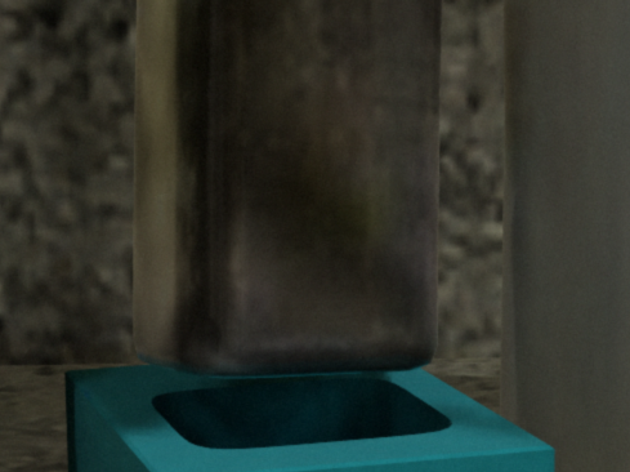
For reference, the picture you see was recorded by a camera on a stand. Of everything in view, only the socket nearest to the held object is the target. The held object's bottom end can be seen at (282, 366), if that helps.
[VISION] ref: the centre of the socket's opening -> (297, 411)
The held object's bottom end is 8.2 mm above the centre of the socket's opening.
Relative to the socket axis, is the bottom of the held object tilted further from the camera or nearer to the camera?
nearer
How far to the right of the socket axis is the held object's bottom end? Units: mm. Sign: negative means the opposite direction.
-3
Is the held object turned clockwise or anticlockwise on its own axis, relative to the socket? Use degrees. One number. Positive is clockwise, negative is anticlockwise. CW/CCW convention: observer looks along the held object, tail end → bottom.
-8
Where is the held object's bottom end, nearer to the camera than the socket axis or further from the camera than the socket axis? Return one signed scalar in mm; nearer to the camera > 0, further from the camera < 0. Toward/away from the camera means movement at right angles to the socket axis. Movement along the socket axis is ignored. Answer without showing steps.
0
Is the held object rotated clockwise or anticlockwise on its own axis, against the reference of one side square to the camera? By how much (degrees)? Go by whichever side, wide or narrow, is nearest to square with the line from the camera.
23° anticlockwise
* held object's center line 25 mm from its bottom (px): (280, 228)
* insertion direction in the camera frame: [0.02, 0.98, 0.18]
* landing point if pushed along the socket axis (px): (282, 410)
